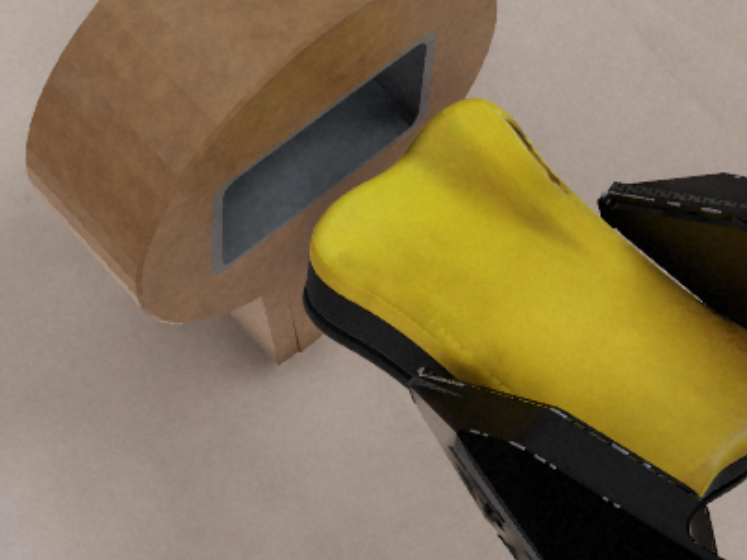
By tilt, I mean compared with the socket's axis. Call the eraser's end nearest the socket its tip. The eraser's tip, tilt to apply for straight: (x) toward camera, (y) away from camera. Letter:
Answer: y
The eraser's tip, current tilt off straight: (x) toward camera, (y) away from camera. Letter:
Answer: x
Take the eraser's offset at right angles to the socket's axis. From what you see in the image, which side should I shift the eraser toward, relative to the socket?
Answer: The left
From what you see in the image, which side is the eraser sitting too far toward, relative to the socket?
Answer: The right
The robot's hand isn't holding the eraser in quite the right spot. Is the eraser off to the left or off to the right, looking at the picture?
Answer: It's off to the right.
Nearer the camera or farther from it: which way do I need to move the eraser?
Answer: Nearer the camera.
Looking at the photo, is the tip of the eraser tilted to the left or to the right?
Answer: To the left.
